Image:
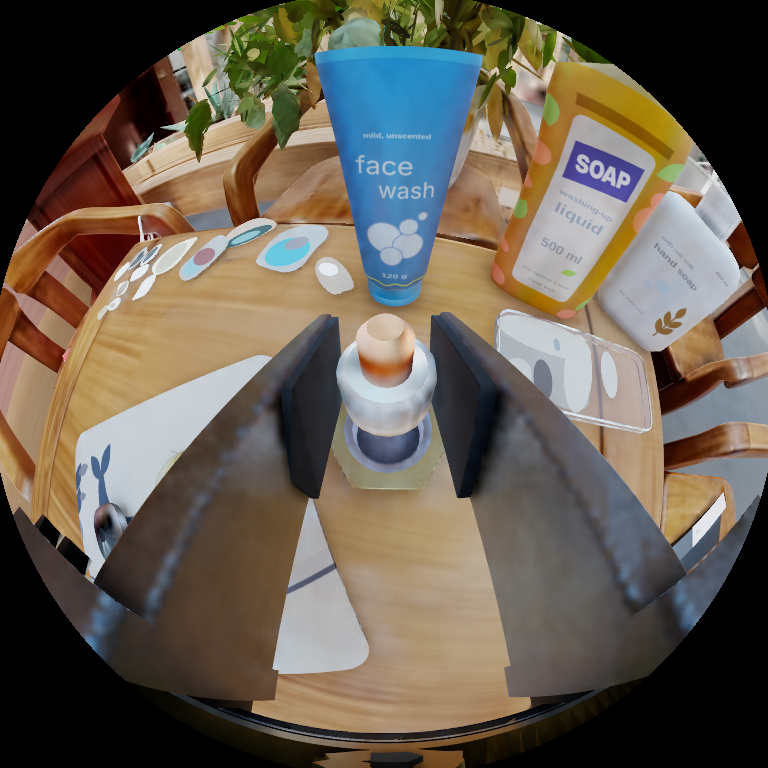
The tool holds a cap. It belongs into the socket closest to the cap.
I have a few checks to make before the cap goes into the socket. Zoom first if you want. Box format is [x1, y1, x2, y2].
[280, 290, 480, 490]
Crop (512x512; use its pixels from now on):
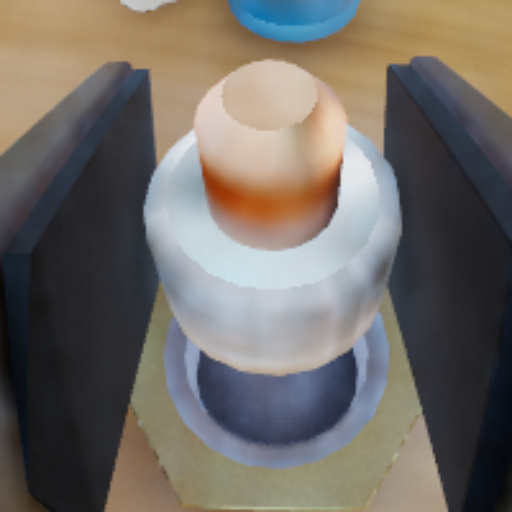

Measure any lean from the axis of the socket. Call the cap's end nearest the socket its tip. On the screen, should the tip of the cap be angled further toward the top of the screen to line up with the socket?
Yes

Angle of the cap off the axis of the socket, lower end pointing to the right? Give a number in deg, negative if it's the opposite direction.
0

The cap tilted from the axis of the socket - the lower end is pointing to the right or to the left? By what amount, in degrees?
0°

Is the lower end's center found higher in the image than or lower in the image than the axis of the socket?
Higher

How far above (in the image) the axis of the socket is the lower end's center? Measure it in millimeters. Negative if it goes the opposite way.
5

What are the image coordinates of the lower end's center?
(275, 270)

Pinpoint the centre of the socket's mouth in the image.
(276, 355)

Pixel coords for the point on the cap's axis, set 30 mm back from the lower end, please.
(270, 133)

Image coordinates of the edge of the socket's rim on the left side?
(184, 354)

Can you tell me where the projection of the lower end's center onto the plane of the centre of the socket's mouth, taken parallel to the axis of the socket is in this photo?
(276, 327)

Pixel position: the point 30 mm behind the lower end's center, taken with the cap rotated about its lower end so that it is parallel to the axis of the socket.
(272, 170)
